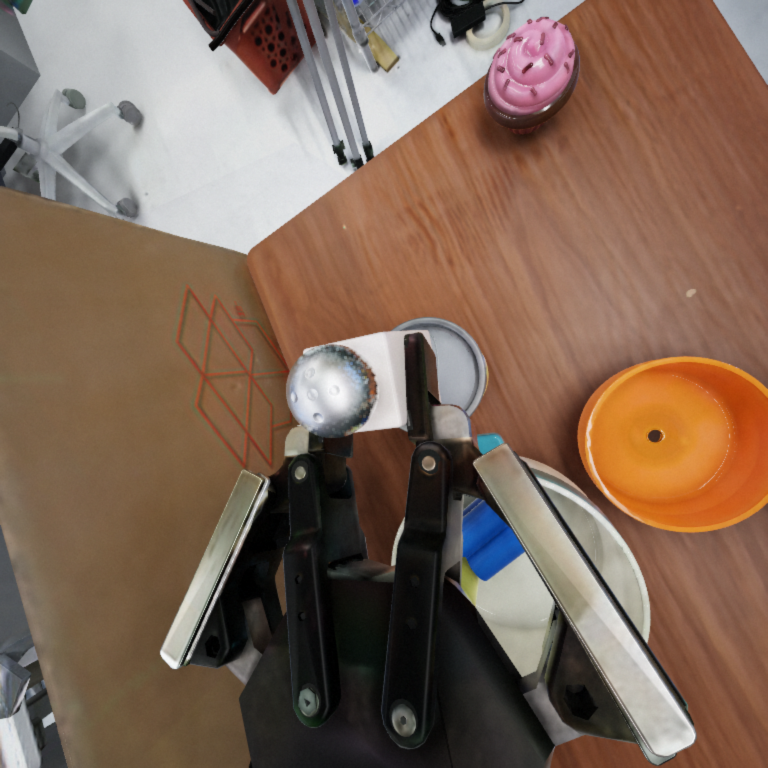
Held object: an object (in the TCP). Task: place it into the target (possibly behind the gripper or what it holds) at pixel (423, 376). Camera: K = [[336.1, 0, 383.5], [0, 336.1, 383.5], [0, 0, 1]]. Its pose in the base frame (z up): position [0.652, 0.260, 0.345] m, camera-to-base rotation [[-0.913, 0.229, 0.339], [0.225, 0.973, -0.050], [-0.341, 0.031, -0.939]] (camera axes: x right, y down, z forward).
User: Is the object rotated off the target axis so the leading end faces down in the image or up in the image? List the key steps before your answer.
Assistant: Leading end at (399, 374)
50 mm back along its center line: (356, 384)
If it were straight, that would be at (353, 375)
The difference has a component of 9.4 px down in the image
At about 3.07 px/mm, that's 9.4 / 3.07 = 3.1 mm
Its rear end leans asin(3.1 / 50) = 4° that way, so its leading end points up in the image
So: up

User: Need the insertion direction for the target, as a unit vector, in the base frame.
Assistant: [0.00, 0.00, -1.00]

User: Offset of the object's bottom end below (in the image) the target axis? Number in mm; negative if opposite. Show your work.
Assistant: Leading end at (399, 374), target at (423, 376)
Gap along the axis ≈ 33.8 mm
Pushed straight in, it lands at (417, 374)
Its miss has a component of 2.1 px up in the image
Scale that way ≈ 1.79 px/mm
Offset = 2.1 / 1.79 = 1.2 mm
So: -1.2

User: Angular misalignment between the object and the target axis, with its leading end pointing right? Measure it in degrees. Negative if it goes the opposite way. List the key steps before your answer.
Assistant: Leading end at (399, 374)
50 mm back along its center line: (356, 384)
If it were straight, that would be at (353, 375)
The difference has a component of 3.4 px right
At about 2.8 px/mm, that's 3.4 / 2.8 = 1.2 mm
Its rear end leans asin(1.2 / 50) = 1° that way, so its leading end points left
So: -1

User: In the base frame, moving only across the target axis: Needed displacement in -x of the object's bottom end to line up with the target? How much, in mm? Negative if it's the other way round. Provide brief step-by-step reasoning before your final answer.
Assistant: Move right ≈ 3.8 mm, along [-0.97, 0.24, 0.00]
Move down in the image ≈ 1.2 mm, along [0.24, 0.97, 0.00]
x: 3.8 × -0.97 + 1.2 × 0.24 = -3.4 mm
So: 3.4

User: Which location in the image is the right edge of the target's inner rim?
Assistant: (479, 376)

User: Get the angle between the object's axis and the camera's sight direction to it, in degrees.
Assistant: 16

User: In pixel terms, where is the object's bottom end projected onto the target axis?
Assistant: (406, 377)

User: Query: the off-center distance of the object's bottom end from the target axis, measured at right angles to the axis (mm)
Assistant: 3.9
